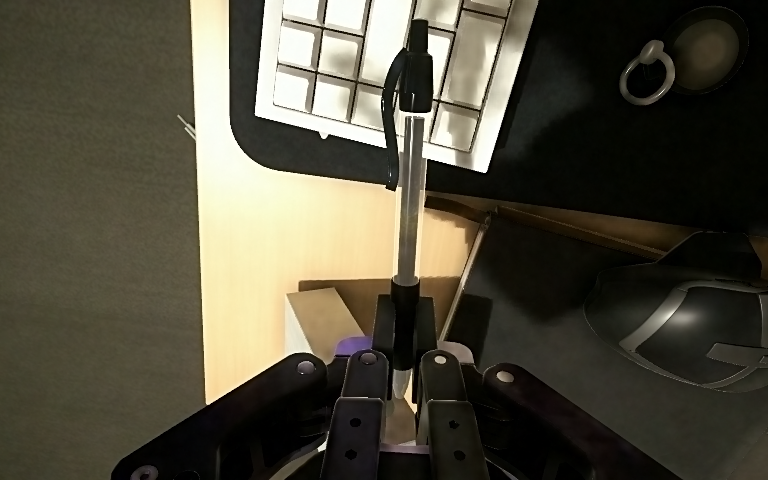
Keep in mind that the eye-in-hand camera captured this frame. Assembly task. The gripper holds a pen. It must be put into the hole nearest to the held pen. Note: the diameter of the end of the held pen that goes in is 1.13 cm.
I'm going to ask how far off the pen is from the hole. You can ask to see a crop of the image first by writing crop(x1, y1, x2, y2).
crop(300, 310, 470, 480)
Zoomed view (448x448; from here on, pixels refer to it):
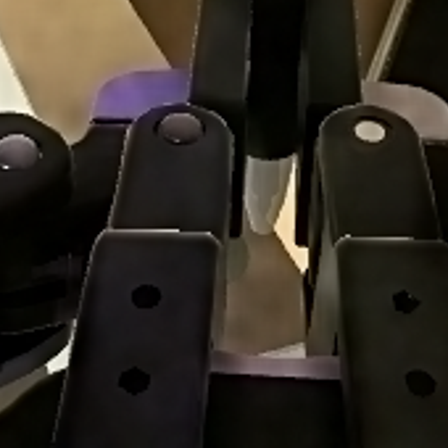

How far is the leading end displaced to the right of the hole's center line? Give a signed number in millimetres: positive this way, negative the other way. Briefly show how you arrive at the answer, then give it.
Leading end at (262, 226), hole at (200, 252)
Gap along the axis ≈ 8.7 mm
Pushed straight in, it lands at (257, 268)
Its miss has a component of 58.7 px to the right
Scale that way ≈ 6.17 px/mm
Offset = 58.7 / 6.17 = 9.5 mm
So: 9.5

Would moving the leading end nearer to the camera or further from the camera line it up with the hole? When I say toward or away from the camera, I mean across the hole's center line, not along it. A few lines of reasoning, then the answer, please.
Leading end at (262, 226), hole at (200, 252)
Gap along the axis ≈ 8.7 mm
Pushed straight in, it lands at (257, 268)
Its miss has a component of 7.9 px nearer to the camera
Scale that way ≈ 4.49 px/mm
Offset = 7.9 / 4.49 = 1.8 mm
So: further

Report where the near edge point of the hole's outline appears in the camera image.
(194, 289)

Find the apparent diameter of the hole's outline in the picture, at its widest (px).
99

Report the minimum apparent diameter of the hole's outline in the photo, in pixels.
72

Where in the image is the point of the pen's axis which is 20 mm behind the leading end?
(268, 123)

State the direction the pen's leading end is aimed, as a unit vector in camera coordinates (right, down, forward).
[-0.03, 0.92, 0.39]

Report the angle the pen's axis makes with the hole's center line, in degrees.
4
